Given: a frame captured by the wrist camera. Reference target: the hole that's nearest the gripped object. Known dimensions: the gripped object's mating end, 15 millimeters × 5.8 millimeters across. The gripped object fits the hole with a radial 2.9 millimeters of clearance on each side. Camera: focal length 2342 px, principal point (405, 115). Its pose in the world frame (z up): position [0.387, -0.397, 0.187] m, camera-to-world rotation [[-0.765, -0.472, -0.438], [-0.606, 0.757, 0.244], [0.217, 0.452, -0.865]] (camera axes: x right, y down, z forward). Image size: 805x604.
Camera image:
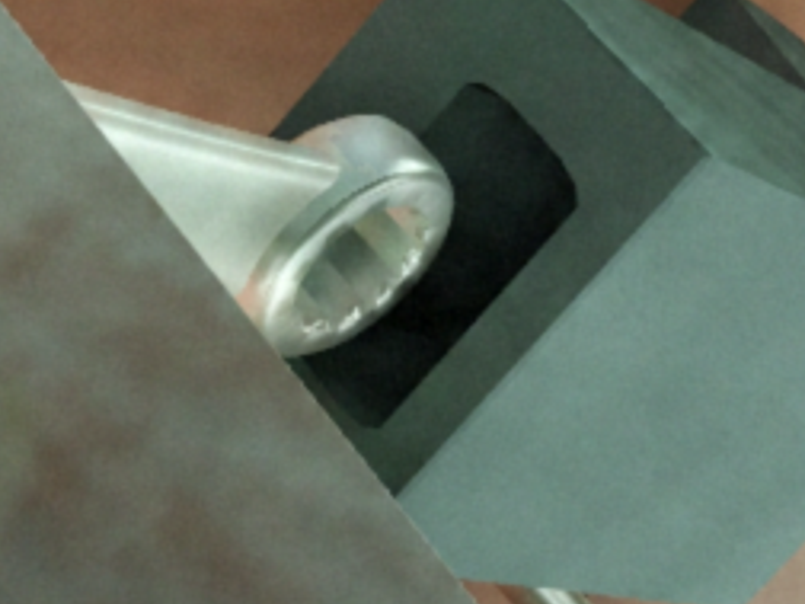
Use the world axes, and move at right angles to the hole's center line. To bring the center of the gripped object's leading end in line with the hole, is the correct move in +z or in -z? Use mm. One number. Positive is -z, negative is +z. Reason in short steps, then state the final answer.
Move down in the image ≈ -0.4 mm, along [-0.19, 0.89, 0.41]
Move away from the camera ≈ -1.0 mm, along [0.45, 0.46, -0.77]
z: -0.4 × 0.41 + -1.0 × -0.77 = 0.6 mm
=> -0.6
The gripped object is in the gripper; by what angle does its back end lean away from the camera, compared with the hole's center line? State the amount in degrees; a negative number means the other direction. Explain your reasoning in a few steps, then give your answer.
If it were straight, the gripped object would be seen about 35° from end-on
It's seen about 30° from end-on
Its back end leans 35 - 30 = 5° toward the camera, so its leading end points away from the camera
=> -5
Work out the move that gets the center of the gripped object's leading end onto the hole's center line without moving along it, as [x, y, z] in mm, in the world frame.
[-0.3, -0.8, 0.6]
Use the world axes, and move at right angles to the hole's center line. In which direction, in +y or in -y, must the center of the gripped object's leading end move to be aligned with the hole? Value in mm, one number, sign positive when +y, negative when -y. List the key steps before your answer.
Move down in the image ≈ -0.4 mm, along [-0.19, 0.89, 0.41]
Move away from the camera ≈ -1.0 mm, along [0.45, 0.46, -0.77]
y: -0.4 × 0.89 + -1.0 × 0.46 = -0.8 mm
=> -0.8
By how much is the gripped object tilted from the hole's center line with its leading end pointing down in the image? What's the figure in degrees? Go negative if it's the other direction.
-2
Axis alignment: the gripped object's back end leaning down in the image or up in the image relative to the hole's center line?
down
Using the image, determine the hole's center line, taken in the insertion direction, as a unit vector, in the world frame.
[-0.87, 0.04, -0.49]
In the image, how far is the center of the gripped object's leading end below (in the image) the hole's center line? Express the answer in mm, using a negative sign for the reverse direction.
0.4
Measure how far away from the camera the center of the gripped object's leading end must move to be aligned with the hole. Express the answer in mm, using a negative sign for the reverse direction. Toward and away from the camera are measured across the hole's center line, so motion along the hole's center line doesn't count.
-1.0
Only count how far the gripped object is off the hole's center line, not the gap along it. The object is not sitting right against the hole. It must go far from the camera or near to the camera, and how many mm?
Near to the camera, by 1.0 mm.
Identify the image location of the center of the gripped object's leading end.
(394, 252)
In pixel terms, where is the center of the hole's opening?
(423, 254)
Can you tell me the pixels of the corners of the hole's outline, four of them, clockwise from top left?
(478, 68), (591, 192), (366, 443), (267, 312)
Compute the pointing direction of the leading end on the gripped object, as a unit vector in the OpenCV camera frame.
[0.49, 0.17, 0.86]
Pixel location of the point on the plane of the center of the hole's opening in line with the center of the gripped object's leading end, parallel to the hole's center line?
(408, 257)
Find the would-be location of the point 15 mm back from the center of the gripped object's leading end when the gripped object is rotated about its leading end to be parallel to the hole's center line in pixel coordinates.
(247, 206)
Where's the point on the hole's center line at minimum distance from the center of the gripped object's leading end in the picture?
(408, 250)
